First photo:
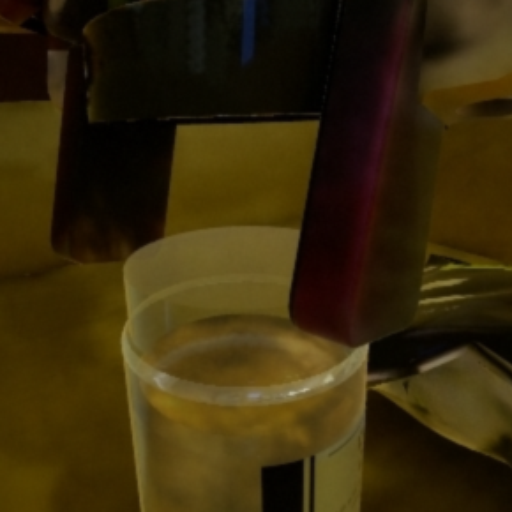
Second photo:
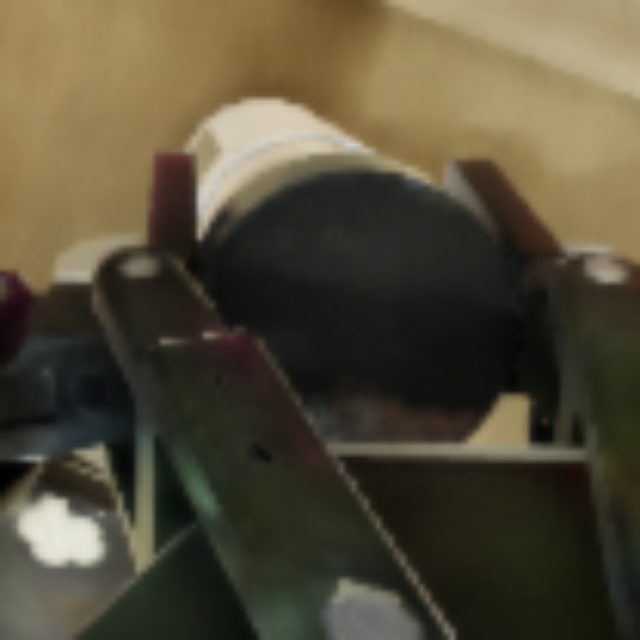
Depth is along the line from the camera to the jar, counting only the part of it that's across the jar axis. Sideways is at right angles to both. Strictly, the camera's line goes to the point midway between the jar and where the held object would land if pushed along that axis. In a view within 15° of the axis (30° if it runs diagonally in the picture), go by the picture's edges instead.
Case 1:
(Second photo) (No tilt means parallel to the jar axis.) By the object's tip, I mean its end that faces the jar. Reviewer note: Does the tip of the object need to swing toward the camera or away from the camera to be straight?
The tip needs to swing 5° away from the camera.
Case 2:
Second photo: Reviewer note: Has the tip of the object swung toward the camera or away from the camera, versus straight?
The tip has swung 5° toward the camera.
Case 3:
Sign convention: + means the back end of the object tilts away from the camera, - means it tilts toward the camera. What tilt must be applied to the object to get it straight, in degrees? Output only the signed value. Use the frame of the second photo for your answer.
-5
